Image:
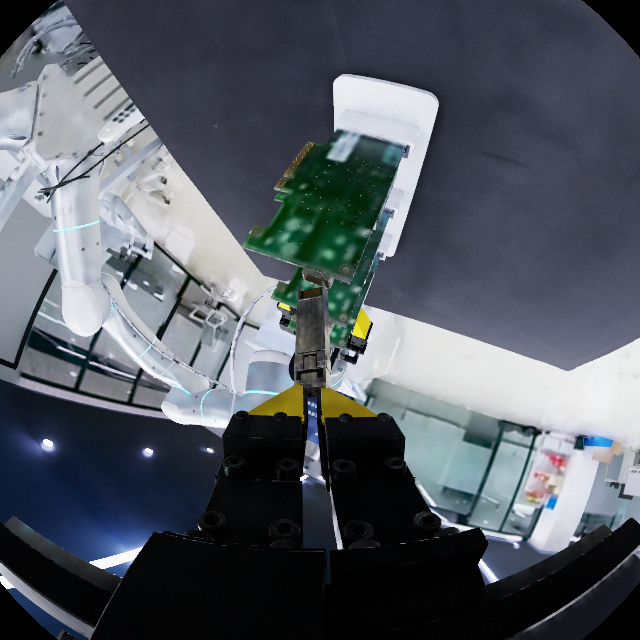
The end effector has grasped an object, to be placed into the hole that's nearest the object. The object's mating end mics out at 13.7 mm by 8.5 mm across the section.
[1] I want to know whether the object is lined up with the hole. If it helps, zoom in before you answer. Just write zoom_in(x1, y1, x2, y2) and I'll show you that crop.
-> zoom_in(220, 250, 370, 400)
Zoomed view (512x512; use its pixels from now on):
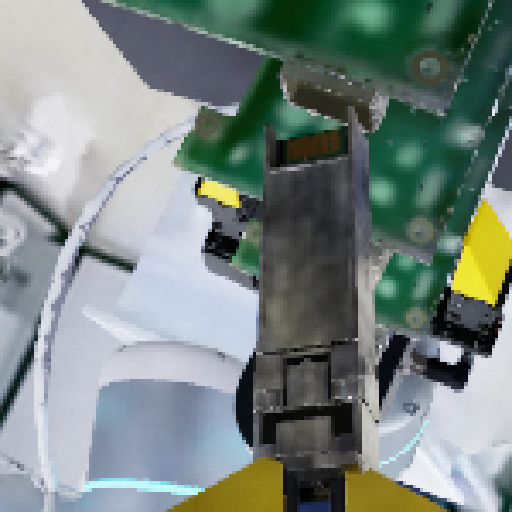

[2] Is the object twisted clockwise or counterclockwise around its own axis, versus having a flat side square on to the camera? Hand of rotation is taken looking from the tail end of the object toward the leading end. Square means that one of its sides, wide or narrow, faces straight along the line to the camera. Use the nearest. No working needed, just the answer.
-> Counterclockwise

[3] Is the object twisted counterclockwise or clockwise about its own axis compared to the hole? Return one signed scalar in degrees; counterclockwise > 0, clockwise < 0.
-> 15

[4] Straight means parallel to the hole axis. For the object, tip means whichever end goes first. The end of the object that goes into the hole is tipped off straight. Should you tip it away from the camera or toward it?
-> toward

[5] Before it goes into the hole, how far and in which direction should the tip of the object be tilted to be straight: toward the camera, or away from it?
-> 24° toward the camera

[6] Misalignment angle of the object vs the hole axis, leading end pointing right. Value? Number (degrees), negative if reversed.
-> -18
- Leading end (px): (316, 128)
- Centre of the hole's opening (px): (328, 103)
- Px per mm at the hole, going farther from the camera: 2.5
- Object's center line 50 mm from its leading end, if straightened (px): (174, 436)
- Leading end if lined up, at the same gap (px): (316, 127)
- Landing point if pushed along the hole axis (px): (328, 104)
